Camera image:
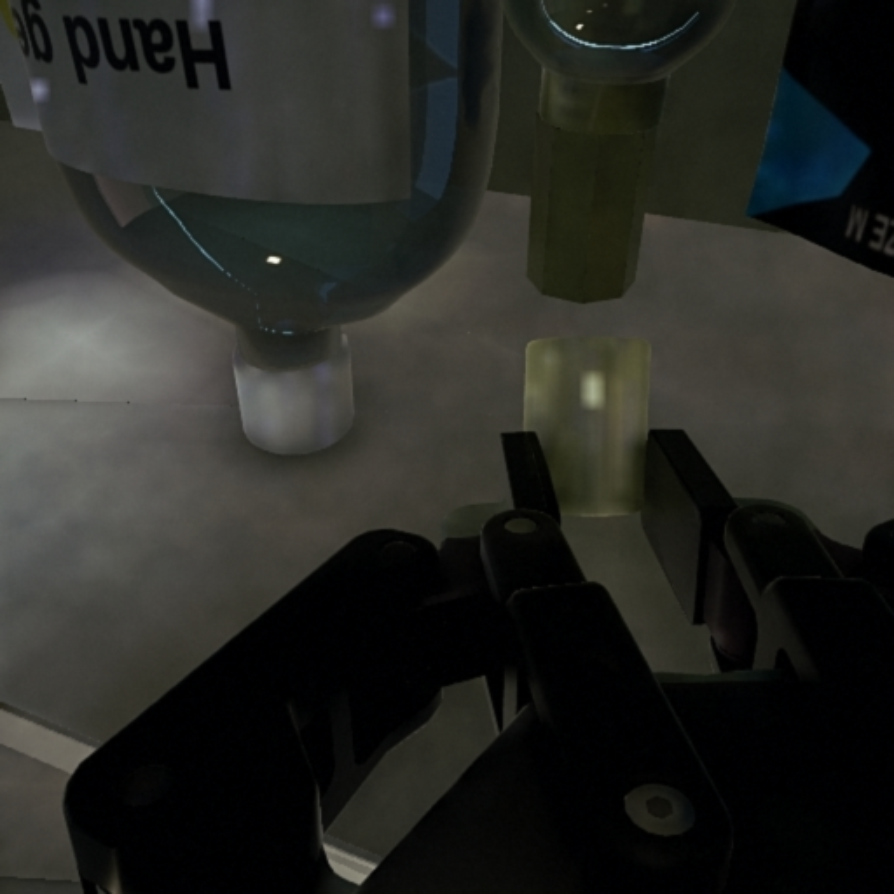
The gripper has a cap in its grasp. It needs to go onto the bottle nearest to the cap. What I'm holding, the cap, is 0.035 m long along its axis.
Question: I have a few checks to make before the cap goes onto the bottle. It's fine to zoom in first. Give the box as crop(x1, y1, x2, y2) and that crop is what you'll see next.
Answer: crop(340, 220, 780, 660)
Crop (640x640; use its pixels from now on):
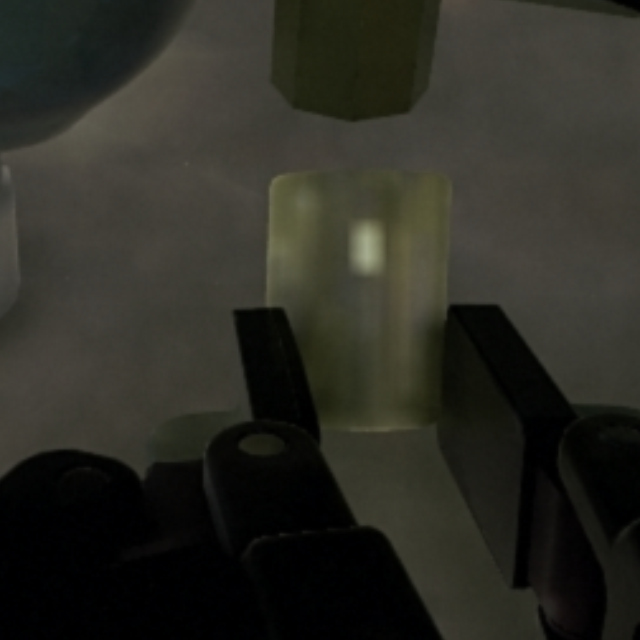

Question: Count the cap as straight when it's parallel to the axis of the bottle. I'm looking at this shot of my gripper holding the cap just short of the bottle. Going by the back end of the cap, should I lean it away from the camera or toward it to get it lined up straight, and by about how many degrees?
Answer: Away from the camera, 34°

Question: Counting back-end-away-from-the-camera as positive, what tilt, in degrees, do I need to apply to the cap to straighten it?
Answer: 34 degrees

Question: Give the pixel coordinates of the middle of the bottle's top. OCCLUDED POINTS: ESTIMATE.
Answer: (348,84)

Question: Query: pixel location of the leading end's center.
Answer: (359,175)

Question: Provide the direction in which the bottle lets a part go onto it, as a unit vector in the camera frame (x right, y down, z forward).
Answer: [0.00, -0.79, -0.61]

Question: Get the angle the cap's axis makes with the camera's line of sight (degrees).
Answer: 86

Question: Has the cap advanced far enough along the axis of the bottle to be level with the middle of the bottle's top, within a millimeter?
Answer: No

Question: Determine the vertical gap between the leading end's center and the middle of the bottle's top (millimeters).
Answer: 14

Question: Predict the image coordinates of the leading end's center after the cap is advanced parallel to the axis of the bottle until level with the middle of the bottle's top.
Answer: (369,86)
